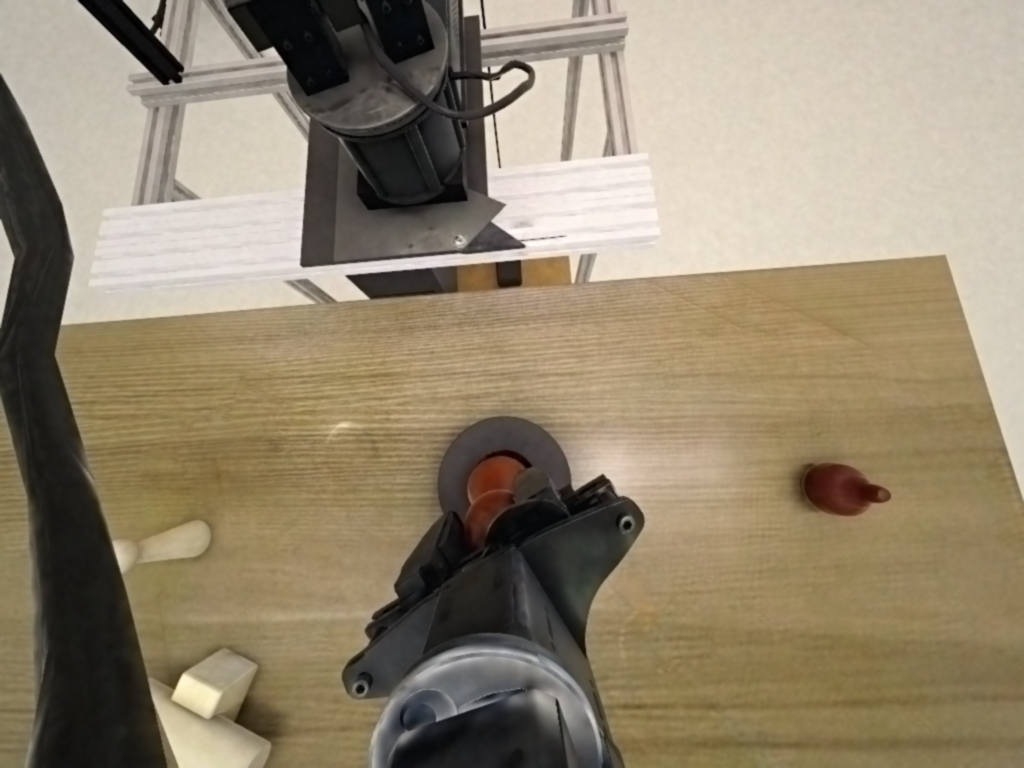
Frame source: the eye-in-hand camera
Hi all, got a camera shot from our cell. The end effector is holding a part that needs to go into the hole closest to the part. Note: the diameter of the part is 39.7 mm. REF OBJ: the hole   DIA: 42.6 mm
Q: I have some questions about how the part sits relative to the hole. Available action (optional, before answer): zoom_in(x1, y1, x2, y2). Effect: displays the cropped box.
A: zoom_in(440, 450, 570, 580)
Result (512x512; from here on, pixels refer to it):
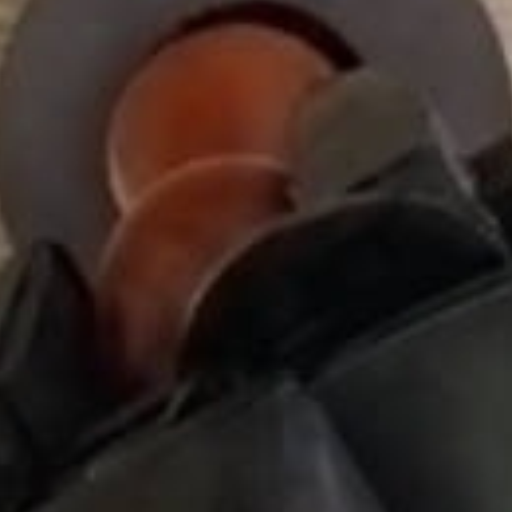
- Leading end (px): (238, 150)
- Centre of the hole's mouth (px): (251, 131)
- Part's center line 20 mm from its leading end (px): (237, 194)
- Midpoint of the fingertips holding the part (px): (224, 247)
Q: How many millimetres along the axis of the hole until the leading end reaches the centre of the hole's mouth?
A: Unclear when looking along the axis: roughly 8 to 33 mm. A look from the side would help.
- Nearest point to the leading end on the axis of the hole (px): (243, 138)
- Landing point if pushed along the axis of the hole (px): (245, 143)
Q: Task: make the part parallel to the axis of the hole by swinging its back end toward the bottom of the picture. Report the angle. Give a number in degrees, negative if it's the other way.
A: -12
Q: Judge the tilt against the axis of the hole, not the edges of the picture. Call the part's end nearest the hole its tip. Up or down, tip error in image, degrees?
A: Up 12°
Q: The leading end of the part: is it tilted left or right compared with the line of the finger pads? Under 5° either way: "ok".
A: ok
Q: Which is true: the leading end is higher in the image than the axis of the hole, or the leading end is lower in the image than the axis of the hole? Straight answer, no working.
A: Lower
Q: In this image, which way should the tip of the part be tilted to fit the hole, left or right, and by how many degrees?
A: Right, 6 degrees
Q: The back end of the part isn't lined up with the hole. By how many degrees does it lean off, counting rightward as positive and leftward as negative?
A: +6°
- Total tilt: 13°
